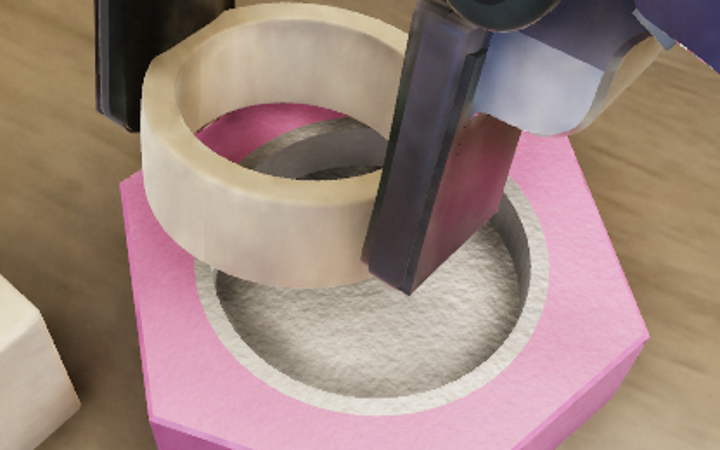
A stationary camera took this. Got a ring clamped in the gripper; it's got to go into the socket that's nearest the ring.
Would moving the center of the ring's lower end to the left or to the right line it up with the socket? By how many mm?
11 mm right
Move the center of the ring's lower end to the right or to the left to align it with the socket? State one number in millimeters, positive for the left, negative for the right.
-11
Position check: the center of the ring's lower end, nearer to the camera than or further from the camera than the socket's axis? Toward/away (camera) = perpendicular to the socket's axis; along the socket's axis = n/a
further
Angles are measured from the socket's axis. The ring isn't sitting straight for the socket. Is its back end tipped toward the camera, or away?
Away
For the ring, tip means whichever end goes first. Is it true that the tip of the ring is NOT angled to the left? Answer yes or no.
no
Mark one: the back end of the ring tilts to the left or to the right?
right
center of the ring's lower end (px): (293, 178)
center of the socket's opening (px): (369, 253)
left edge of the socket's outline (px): (211, 246)
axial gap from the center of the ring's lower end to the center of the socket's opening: 5 mm
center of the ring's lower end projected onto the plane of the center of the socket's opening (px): (293, 200)
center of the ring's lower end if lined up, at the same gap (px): (371, 232)
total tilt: 12 degrees
